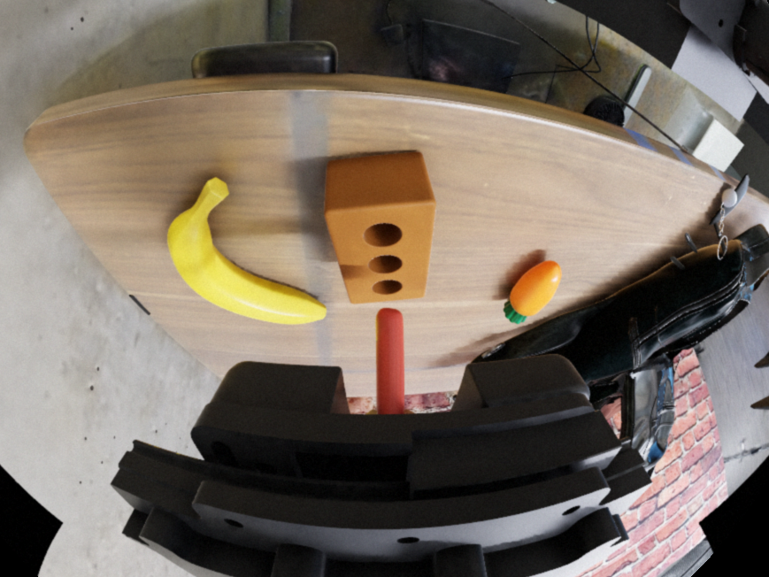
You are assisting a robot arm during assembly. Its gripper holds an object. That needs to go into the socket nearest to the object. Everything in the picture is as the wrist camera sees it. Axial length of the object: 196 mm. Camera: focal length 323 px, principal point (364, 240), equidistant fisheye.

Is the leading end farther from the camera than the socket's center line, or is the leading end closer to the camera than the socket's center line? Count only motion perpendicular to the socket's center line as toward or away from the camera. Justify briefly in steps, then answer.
Leading end at (389, 310), socket at (385, 264)
Gap along the axis ≈ 27.3 mm
Pushed straight in, it lands at (385, 268)
Its miss has a component of 4.0 px farther from the camera
Scale that way ≈ 0.91 px/mm
Offset = 4.0 / 0.91 = 4.4 mm
Answer: farther
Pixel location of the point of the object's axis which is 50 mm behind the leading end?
(382, 399)
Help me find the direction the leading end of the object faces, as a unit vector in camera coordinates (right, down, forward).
[0.09, -0.78, 0.62]
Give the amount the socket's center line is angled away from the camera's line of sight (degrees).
57 degrees
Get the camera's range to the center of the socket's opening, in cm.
19.0 cm
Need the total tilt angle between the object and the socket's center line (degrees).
8 degrees
